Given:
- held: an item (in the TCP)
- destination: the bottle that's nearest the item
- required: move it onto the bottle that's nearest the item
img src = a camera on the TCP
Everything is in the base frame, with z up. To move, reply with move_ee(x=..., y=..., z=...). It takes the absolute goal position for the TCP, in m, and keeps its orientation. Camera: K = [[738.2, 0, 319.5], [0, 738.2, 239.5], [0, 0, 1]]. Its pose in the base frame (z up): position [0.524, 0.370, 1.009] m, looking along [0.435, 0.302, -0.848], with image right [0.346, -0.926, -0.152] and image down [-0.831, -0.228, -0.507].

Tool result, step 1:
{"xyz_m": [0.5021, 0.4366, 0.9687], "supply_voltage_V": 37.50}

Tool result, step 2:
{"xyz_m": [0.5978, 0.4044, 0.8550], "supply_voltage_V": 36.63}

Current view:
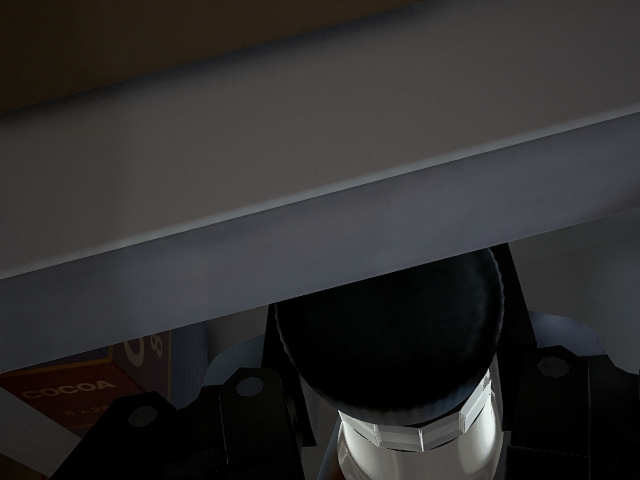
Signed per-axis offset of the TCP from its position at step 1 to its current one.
[0.0957, -0.0322, -0.1137]
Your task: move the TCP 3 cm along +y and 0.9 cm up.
move_ee(x=0.5978, y=0.4344, z=0.8640)
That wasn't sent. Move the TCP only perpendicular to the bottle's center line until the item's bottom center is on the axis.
move_ee(x=0.5961, y=0.4016, z=0.8550)
